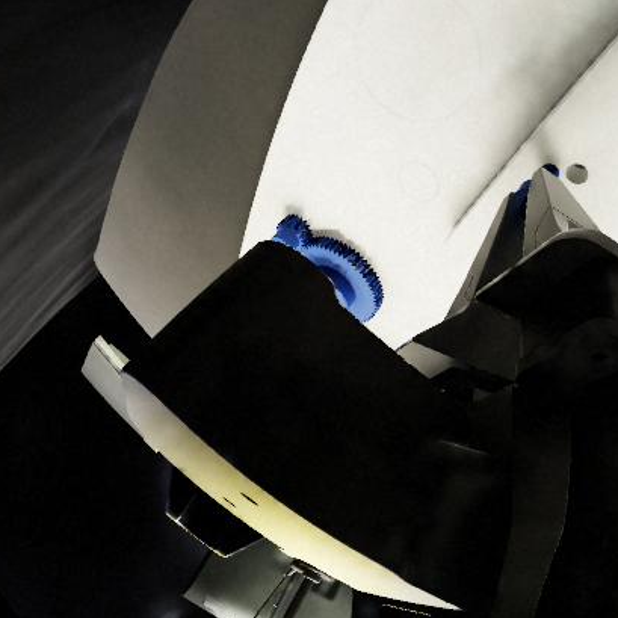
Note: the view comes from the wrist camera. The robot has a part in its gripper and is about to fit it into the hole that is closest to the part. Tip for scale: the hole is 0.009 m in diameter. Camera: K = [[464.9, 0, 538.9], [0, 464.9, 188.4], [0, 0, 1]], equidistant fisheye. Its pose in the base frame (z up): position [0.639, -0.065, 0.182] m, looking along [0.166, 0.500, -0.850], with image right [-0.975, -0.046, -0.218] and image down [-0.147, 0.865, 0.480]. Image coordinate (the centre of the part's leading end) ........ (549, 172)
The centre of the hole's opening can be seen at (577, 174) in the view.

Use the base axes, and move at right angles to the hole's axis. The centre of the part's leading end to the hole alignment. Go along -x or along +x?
-x

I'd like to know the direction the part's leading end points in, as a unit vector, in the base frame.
[-0.06, 0.06, -1.00]

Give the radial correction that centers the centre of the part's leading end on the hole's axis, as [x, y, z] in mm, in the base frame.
[-10.6, 0.0, 0.0]
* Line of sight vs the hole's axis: 28°
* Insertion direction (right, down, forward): [0.22, -0.48, 0.85]

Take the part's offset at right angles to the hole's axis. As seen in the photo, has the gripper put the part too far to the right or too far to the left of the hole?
It has put it too far to the left.

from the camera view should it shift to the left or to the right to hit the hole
to the right
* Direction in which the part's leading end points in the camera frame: [0.27, -0.42, 0.87]

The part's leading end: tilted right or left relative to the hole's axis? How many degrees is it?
Can't tell exactly from this view: somewhere between 23° left and 14° right. A closer look or another angle would help.
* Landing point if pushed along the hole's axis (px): (550, 170)

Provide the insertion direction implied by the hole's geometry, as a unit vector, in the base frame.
[0.00, 0.00, -1.00]
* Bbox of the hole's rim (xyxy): [565, 163, 588, 184]

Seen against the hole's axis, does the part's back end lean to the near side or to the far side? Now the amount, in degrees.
Can't tell exactly from this view: probably between 9° to the near side and 28° to the far side. A closer look or another angle would help.
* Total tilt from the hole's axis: 5°
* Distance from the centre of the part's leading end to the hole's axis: 10.6 mm
